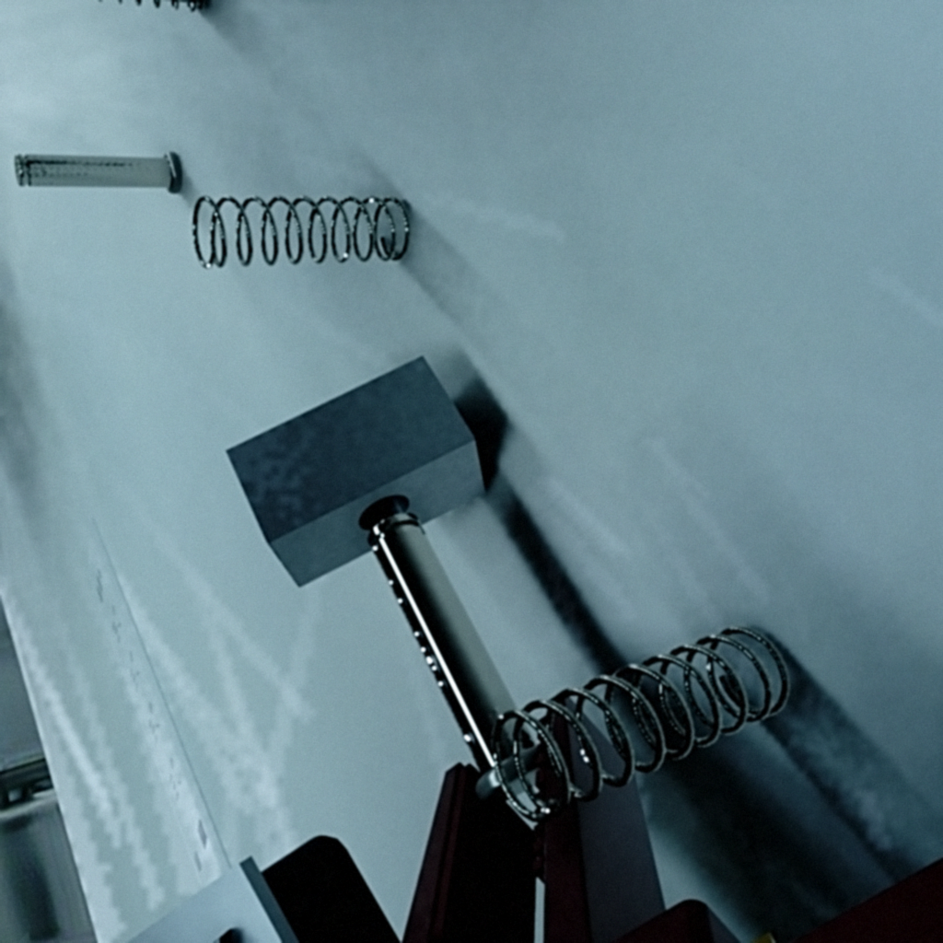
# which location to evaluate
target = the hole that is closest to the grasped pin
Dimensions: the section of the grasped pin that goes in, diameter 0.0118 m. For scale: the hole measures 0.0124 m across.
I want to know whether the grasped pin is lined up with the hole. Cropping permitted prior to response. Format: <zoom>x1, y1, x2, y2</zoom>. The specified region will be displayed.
<zoom>220, 440, 510, 730</zoom>
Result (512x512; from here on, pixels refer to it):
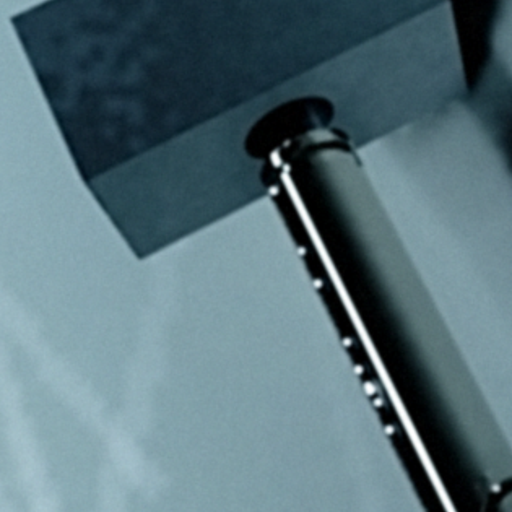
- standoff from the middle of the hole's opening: 7 mm
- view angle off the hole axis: 61°
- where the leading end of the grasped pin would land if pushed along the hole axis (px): (278, 109)
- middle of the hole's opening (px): (289, 128)
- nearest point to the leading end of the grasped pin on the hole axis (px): (314, 174)
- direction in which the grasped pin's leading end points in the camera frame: [-0.44, -0.76, 0.48]
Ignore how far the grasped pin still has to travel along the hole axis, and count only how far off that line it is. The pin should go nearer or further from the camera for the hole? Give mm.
Further, 5 mm.
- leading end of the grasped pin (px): (303, 156)
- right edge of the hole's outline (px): (333, 105)
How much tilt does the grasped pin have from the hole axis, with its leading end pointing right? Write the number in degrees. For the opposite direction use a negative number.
1
